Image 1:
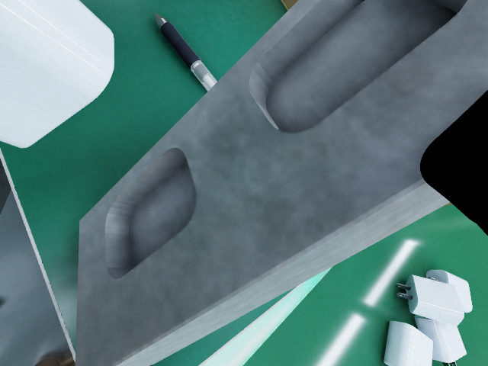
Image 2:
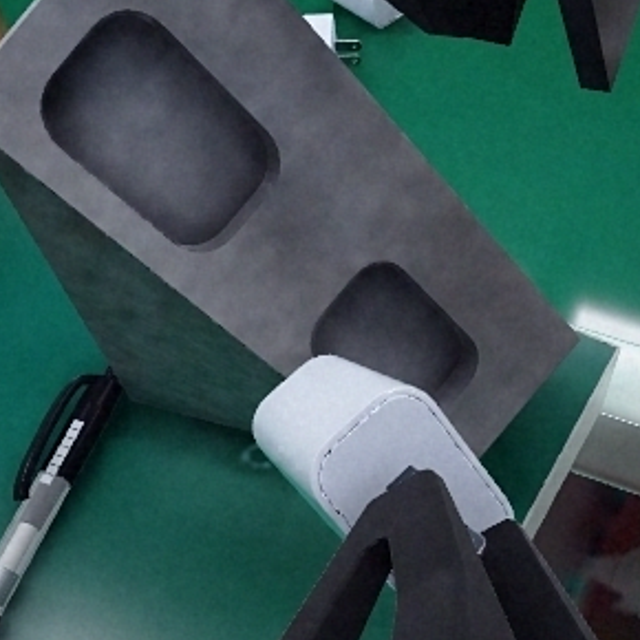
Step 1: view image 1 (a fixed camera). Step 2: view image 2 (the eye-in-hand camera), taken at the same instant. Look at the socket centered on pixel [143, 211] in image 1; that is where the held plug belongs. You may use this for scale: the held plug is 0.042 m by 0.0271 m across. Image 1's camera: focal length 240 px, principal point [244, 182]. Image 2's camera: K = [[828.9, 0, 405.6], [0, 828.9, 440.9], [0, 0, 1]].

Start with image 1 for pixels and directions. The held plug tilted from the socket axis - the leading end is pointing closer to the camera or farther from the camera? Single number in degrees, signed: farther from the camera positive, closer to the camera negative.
9
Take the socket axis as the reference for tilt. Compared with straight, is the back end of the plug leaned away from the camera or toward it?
Toward the camera
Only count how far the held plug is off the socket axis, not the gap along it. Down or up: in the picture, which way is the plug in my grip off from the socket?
up
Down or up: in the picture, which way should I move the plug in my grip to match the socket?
down
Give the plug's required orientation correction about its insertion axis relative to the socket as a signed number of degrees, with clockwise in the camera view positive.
-11°
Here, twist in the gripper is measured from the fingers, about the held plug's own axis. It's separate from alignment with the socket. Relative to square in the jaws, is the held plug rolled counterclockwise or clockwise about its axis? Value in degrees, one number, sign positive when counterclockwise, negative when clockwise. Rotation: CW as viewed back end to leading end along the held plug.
-10
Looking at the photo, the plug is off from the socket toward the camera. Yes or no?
No
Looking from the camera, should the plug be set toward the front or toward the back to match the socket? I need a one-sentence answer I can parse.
It should be set toward the front.
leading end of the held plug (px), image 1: [65, 90]
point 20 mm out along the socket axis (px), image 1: [81, 197]
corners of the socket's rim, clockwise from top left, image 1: [104, 210], [179, 137], [203, 213], [107, 288]
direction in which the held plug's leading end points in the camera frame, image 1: [0.43, 0.30, 0.85]
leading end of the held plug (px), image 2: [341, 448]
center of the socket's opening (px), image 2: [398, 352]
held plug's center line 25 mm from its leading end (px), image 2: [383, 477]
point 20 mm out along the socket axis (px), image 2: [432, 375]
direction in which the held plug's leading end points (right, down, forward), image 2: [-0.40, -0.22, 0.89]
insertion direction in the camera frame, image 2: [-0.42, -0.37, 0.83]
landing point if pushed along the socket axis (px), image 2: [298, 403]
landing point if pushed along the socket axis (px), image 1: [155, 137]
